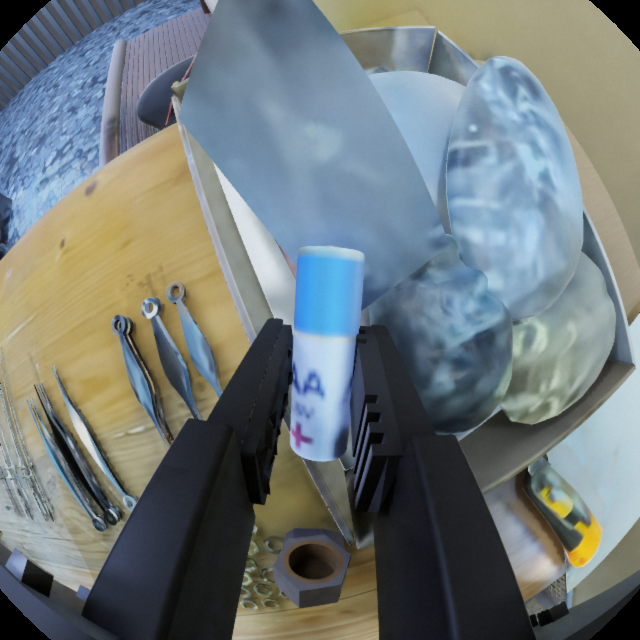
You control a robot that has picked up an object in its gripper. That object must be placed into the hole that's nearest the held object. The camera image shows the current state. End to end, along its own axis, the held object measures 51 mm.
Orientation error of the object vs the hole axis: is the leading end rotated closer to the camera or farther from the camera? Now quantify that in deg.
Closer, 1°

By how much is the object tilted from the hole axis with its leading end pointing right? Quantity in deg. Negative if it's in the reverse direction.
-1

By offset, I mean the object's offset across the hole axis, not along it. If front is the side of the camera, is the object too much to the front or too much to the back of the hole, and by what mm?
Too much to the back, 1.8 mm.

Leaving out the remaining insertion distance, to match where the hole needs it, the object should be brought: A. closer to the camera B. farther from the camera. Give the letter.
A

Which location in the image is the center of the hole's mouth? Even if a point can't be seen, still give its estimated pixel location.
(313, 560)

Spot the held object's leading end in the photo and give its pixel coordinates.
(318, 448)

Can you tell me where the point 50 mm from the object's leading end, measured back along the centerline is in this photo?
(332, 250)

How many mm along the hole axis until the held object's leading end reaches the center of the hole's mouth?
54.4 mm

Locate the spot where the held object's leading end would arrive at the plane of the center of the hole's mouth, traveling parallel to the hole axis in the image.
(312, 557)

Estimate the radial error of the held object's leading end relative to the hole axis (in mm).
1.8 mm
